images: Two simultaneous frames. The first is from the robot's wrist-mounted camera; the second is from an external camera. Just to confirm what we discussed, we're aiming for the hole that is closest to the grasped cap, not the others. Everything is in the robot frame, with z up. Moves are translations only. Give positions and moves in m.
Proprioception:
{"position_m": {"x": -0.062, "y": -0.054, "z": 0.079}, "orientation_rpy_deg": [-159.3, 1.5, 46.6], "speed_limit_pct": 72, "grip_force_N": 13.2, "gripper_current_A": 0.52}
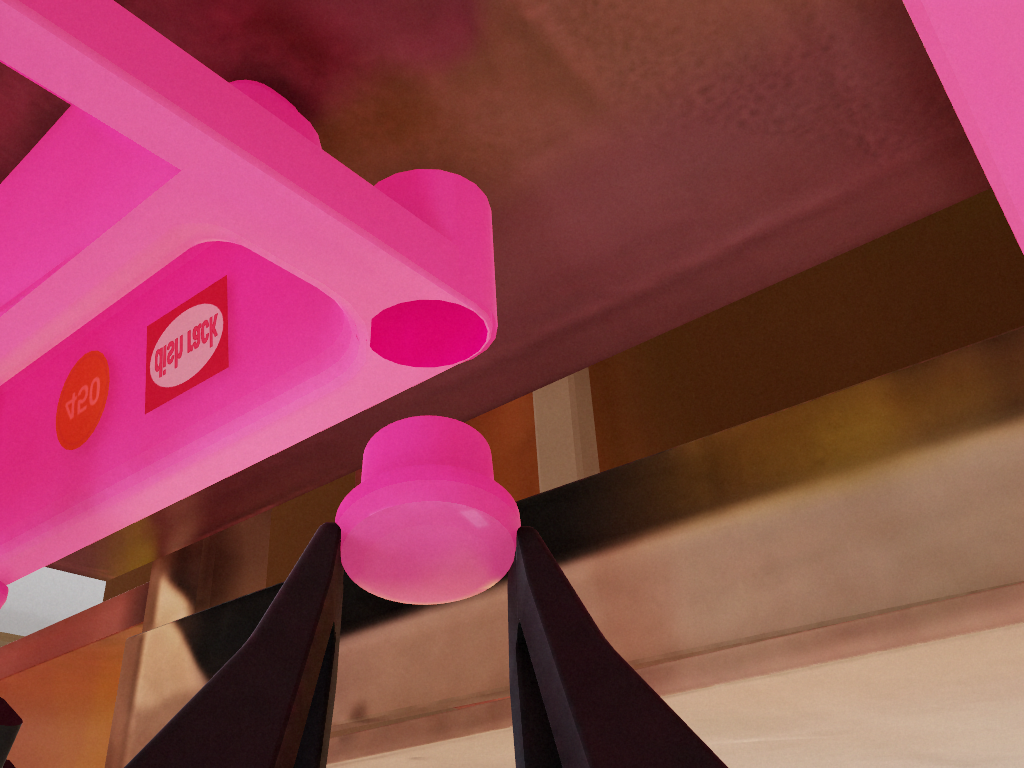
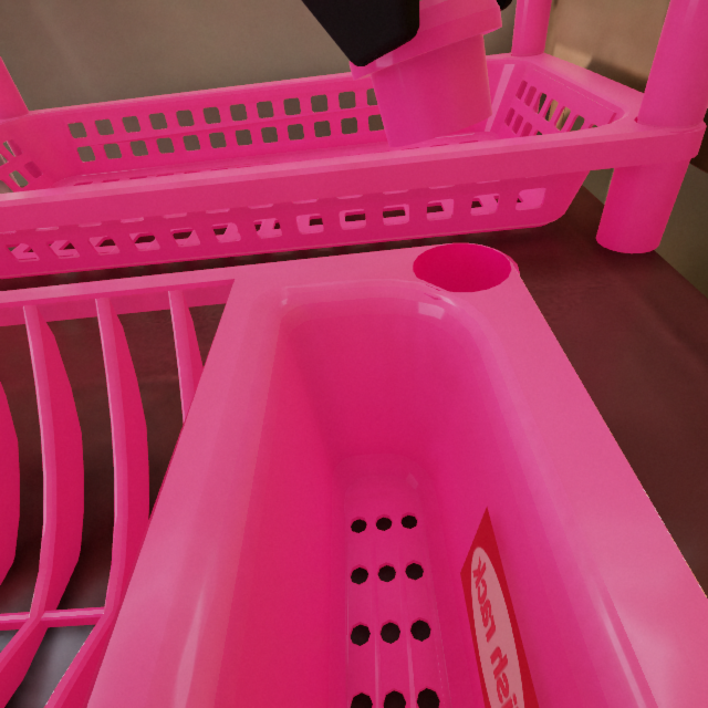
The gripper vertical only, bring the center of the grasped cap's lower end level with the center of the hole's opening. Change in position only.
{"x": 0.000, "y": 0.000, "z": -0.031}
